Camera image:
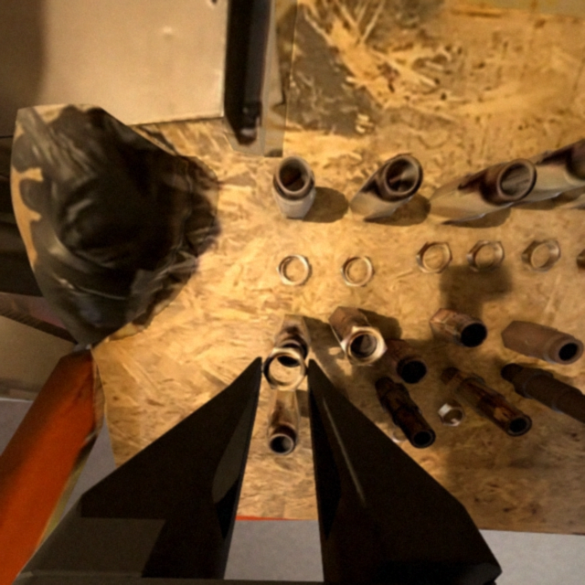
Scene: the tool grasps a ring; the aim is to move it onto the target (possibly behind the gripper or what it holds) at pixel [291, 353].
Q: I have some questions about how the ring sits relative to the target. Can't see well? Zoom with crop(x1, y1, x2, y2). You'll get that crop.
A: crop(240, 310, 340, 410)
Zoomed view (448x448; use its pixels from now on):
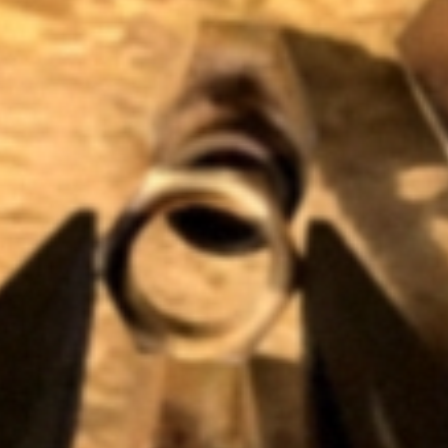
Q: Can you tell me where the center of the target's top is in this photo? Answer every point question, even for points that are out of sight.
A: [229, 193]
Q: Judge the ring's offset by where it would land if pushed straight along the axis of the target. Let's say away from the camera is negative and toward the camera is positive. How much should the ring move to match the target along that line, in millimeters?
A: +4.7 mm
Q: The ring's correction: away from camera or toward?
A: Toward the camera.
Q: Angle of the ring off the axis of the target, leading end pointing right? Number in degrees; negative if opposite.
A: -1
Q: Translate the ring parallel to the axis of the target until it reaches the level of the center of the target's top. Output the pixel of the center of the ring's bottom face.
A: [203, 220]
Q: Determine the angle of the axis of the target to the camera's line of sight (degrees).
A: 30 degrees
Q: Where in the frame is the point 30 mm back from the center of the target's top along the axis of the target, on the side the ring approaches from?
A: [225, 338]
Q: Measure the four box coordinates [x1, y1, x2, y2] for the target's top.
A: [157, 127, 300, 257]
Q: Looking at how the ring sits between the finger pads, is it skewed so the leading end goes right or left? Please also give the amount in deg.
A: Can't tell exactly from this view: somewhere between 19 degrees left and 15 degrees right. I'd look again from closer, or from another side.
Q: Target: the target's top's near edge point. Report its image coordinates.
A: [233, 126]
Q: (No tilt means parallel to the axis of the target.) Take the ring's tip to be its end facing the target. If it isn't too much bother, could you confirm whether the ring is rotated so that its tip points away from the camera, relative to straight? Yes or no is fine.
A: Yes
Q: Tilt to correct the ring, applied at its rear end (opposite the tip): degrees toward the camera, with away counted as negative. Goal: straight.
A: -5°
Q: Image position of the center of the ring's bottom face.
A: [201, 256]
